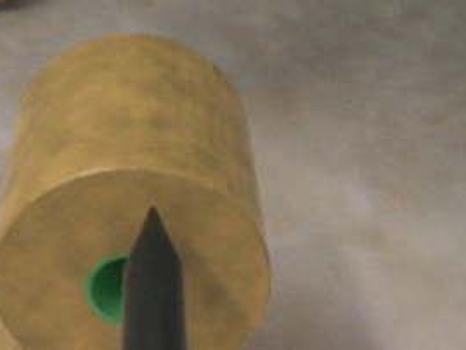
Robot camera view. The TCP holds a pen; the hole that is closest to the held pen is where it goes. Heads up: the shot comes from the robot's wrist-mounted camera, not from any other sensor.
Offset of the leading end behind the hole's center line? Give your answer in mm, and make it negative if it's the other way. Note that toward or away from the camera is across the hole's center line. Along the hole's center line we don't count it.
-18
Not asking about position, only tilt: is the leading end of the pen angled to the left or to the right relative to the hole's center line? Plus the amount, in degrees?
1° right
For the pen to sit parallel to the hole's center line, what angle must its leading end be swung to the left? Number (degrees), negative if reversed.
1
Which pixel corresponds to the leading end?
x=152, y=206
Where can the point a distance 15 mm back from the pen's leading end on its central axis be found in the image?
x=153, y=267
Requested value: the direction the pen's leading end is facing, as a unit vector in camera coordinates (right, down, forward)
[0.00, -0.71, 0.70]
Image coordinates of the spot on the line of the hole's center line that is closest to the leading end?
x=130, y=300
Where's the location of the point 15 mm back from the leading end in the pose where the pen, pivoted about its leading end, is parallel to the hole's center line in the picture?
x=154, y=267
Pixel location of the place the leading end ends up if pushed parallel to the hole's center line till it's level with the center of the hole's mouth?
x=152, y=196
